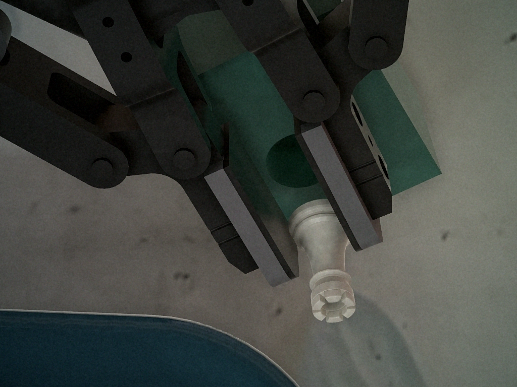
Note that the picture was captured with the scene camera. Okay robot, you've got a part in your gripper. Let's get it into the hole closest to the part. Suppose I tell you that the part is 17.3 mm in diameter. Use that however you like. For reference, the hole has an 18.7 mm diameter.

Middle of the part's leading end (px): (321, 219)
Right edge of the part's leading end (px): (355, 214)
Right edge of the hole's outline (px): (335, 153)
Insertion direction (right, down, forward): [-0.10, -0.65, 0.75]
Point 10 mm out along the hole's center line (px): (305, 185)
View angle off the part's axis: 49°
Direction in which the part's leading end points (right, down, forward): [-0.07, -0.74, 0.67]
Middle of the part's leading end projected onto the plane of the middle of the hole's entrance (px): (310, 164)
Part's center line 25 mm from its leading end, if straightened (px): (336, 288)
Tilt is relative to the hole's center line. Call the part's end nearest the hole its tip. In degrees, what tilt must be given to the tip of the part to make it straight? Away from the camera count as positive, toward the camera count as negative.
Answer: +7°
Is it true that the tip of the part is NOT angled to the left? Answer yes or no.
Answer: yes
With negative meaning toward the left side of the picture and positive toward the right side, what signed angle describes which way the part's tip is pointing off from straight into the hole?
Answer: +3°
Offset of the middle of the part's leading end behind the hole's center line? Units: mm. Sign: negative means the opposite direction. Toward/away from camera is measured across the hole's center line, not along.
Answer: 2
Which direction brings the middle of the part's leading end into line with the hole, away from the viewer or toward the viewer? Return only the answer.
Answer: Toward
